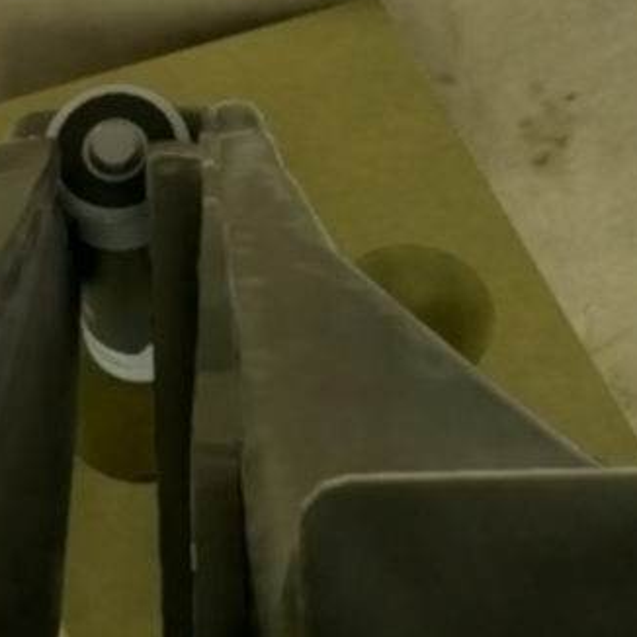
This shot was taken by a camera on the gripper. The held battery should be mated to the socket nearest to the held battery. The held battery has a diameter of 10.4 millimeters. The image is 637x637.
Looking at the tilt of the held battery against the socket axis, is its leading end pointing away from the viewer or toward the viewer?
Away
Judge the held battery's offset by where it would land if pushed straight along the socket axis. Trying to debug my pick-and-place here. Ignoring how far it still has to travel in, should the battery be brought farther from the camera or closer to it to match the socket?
Closer
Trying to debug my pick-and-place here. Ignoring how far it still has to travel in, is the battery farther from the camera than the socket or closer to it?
Farther
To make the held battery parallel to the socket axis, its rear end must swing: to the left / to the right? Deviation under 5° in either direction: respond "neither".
neither
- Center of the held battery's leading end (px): [143, 324]
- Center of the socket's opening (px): [146, 402]
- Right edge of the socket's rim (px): [233, 394]
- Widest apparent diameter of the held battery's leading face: 118 px
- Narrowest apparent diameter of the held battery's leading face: 114 px
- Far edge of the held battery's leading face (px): [138, 267]
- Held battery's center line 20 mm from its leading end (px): [131, 252]
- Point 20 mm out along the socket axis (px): [137, 270]
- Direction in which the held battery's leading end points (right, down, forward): [-0.01, 0.52, 0.85]
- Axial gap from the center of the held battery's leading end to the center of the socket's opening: 5.2 mm
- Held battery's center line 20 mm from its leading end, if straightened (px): [133, 185]
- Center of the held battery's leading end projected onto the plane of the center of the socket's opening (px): [145, 357]
